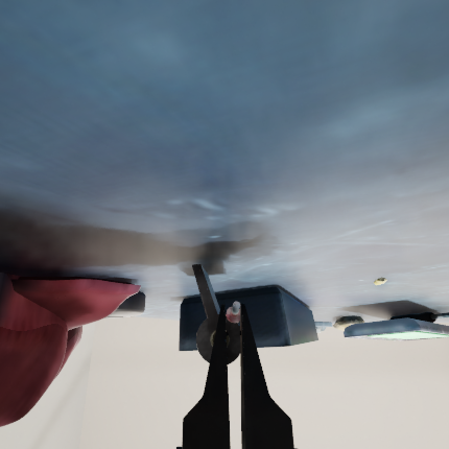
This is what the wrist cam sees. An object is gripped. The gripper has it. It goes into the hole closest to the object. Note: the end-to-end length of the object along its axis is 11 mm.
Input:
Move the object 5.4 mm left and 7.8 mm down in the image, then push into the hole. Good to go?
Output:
No. Swing the object's tail end 7.7° left and 17.5° down in the image, pivoting on its leading end. Then make that move, and slide it straight in.
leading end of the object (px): (233, 316)
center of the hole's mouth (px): (219, 339)
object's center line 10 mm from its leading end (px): (236, 305)
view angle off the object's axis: 21.0°
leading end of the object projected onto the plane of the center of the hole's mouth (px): (234, 316)
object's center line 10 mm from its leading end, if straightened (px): (232, 314)
